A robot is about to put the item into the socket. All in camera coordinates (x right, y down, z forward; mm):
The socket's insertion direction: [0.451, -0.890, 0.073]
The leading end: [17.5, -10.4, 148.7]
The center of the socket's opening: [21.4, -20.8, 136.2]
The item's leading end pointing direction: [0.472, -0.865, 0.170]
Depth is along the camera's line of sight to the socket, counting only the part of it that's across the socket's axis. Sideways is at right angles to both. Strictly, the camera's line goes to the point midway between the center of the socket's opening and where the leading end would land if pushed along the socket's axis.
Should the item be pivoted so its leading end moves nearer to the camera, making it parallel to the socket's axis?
Yes
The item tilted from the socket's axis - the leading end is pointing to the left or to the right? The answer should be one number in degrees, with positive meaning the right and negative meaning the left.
+1
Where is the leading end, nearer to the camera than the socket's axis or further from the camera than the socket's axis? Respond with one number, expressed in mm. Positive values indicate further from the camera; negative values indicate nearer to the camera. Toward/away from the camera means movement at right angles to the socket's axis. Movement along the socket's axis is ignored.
+13.3
